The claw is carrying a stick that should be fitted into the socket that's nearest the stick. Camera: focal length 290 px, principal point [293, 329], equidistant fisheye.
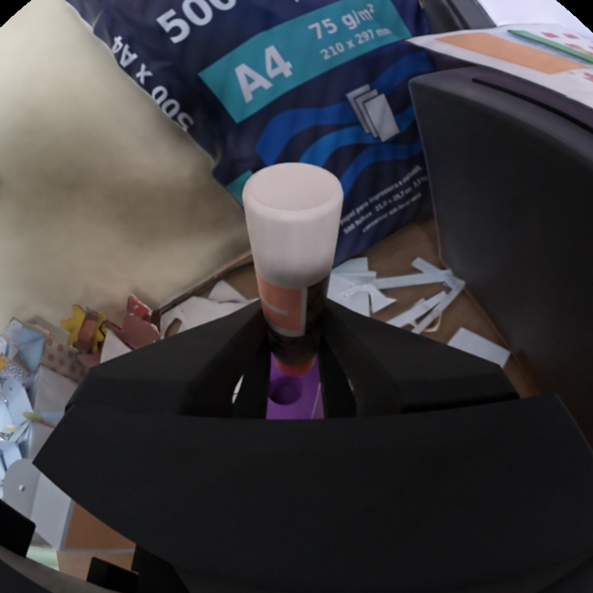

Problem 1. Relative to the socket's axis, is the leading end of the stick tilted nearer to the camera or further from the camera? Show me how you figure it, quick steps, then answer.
Leading end at [294, 358]
50 mm back along its center line: [293, 287]
If it were straight, that would be at [292, 276]
The difference has a component of 10.8 px nearer to the camera
At about 2.81 px/mm, that's 10.8 / 2.81 = 3.8 mm
Its back end leans asin(3.8 / 50) = 4° that way, so its leading end points further from the camera
Answer: further
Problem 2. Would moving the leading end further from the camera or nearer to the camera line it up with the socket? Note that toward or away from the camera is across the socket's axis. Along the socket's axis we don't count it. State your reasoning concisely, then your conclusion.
Leading end at [294, 358], socket at [284, 387]
Gap along the axis ≈ 28.2 mm
Pushed straight in, it lands at [295, 383]
Its miss has a component of 3.3 px further from the camera
Scale that way ≈ 1.86 px/mm
Offset = 3.3 / 1.86 = 1.8 mm
Answer: nearer
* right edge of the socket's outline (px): [303, 385]
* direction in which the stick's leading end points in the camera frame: [0.01, 0.46, 0.89]
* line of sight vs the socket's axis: 21°
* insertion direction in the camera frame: [0.02, 0.53, 0.85]
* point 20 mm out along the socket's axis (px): [282, 371]
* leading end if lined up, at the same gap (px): [281, 363]
